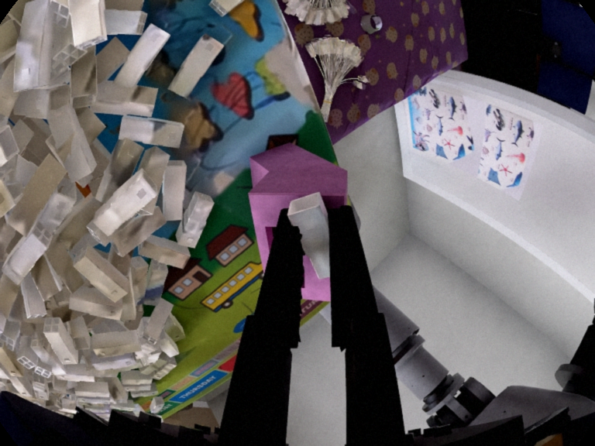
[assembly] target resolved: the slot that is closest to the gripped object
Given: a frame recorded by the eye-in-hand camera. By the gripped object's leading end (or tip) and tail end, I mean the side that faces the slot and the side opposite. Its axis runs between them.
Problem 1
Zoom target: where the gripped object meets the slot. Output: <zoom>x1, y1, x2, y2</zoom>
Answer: <zoom>170, 90, 420, 340</zoom>
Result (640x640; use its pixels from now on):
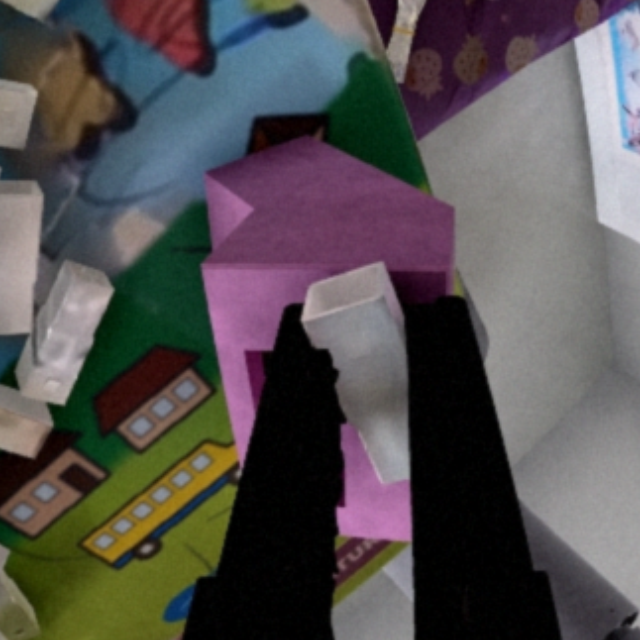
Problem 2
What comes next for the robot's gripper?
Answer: Tilt the gripped object's tail end 8° left, pivoting on its leading end. Twist it 17° clockwise, as seen from its tail end. Move the gripped object 7.3 mm left and 20.5 mm farther from the camera. Then slide it straight in.
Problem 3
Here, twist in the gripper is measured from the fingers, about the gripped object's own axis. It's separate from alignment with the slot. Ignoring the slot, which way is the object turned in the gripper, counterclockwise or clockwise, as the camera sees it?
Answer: It's turned counterclockwise in the gripper.
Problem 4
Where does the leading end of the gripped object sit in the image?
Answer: (381, 359)
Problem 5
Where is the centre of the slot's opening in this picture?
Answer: (299, 435)
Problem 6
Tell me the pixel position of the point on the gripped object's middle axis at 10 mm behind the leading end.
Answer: (380, 405)
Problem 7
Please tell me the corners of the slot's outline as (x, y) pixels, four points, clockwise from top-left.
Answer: (243, 349), (335, 353), (348, 507), (271, 500)
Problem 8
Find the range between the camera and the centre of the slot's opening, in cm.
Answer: 9.7 cm
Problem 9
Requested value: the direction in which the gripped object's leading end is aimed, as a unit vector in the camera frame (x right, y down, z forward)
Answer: [0.07, -0.51, 0.86]
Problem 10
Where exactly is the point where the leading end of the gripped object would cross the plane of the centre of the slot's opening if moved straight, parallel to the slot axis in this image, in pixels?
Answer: (385, 343)
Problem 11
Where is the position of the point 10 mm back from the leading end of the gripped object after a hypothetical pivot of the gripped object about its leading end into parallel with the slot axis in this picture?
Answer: (369, 404)
